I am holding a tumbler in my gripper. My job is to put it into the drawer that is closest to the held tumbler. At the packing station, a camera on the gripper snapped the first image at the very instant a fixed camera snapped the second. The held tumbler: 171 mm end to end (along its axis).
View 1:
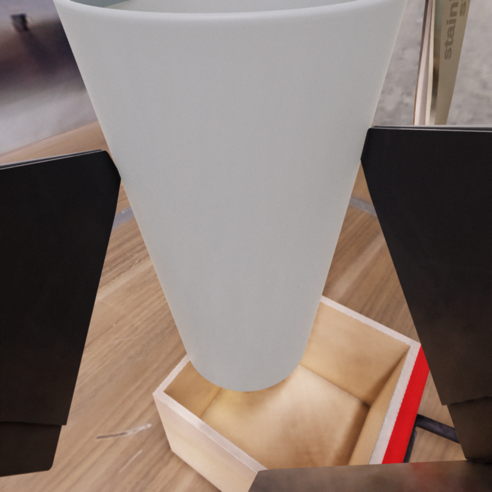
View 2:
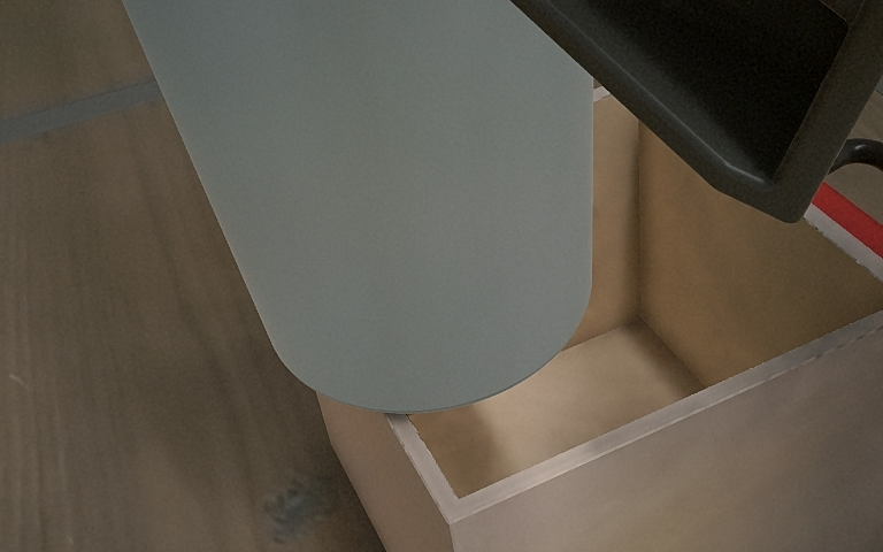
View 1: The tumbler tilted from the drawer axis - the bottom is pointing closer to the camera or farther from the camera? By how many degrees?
Farther, 1°
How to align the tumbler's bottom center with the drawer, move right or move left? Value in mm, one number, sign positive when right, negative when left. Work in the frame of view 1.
30.7
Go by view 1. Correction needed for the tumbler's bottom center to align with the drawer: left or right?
Right
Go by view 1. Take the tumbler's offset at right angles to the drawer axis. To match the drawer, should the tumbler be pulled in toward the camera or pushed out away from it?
Pulled in
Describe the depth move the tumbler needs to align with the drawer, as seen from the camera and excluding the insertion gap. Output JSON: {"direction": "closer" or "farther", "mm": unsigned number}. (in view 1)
{"direction": "closer", "mm": 14.1}
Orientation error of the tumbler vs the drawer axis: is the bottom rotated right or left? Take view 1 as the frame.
Right
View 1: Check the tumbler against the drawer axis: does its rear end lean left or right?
Left
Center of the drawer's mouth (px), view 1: (294, 367)
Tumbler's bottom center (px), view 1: (245, 332)
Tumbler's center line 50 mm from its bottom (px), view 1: (243, 278)
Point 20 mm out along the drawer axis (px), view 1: (299, 348)
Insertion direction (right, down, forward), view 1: [-0.04, 0.73, 0.69]
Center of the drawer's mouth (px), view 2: (565, 253)
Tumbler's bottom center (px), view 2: (428, 290)
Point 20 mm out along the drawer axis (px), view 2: (560, 183)
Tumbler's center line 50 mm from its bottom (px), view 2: (389, 104)
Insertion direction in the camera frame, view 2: [0.12, 0.76, 0.64]
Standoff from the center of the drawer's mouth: 3.9 mm
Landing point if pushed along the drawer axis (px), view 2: (430, 303)
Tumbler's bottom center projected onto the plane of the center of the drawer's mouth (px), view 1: (245, 336)
